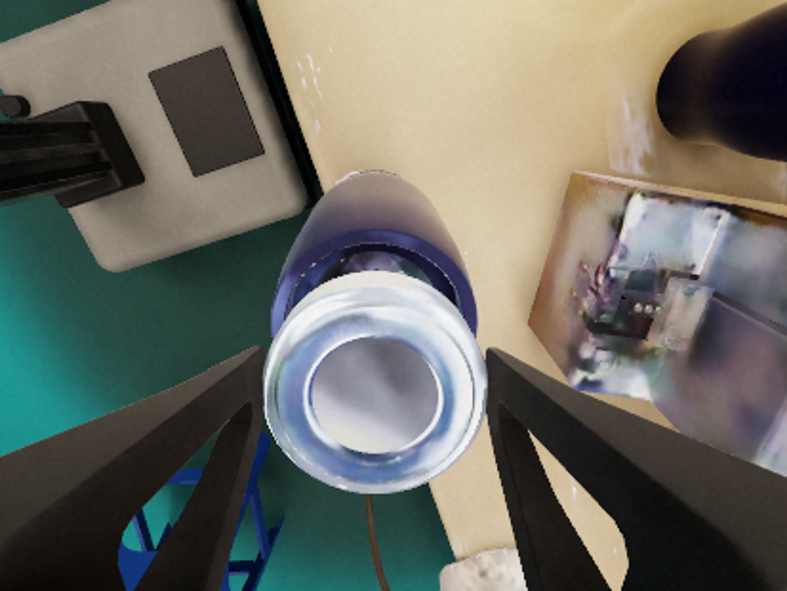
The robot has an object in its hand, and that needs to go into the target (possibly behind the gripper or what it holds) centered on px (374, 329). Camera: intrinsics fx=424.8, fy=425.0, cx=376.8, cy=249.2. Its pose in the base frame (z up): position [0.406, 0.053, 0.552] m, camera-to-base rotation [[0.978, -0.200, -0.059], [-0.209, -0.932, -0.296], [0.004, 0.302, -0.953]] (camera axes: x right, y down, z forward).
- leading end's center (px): [375, 370]
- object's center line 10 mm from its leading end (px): [375, 388]
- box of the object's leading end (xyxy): [272, 271, 477, 460]
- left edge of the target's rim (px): [284, 329]
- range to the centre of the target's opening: 14.9 cm
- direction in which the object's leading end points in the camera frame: [0.00, -0.20, 0.98]
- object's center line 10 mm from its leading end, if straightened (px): [375, 391]
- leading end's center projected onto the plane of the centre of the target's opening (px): [375, 330]
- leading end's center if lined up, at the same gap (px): [374, 368]
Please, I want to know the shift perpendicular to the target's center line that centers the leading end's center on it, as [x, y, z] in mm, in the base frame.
[-0.1, 0.7, 0.0]
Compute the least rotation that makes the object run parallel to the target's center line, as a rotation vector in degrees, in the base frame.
[6, -1, 0]
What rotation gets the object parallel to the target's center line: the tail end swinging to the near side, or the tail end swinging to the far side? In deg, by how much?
far side, 6 degrees
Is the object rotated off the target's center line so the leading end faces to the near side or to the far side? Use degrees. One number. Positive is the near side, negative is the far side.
-6
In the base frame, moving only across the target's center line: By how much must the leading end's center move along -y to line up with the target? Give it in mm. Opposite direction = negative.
-0.7
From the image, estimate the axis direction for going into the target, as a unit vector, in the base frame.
[0.00, 0.00, -1.00]
